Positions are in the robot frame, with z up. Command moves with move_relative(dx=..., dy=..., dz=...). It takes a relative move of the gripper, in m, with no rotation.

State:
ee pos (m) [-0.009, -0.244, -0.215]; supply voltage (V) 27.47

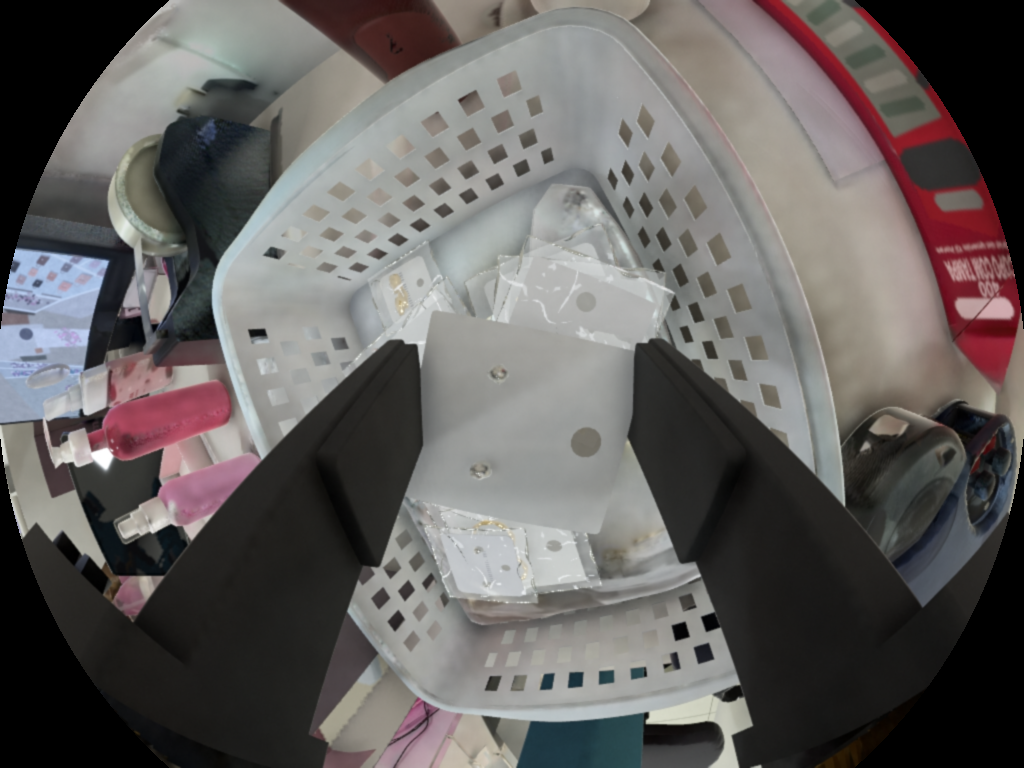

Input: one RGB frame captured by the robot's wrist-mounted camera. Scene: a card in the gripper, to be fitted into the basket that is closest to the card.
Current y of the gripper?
-0.244
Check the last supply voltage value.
27.47 V
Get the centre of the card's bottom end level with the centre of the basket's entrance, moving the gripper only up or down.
move_relative(dx=0.000, dy=0.000, dz=-0.012)
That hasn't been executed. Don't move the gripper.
move_relative(dx=0.000, dy=0.000, dz=0.000)
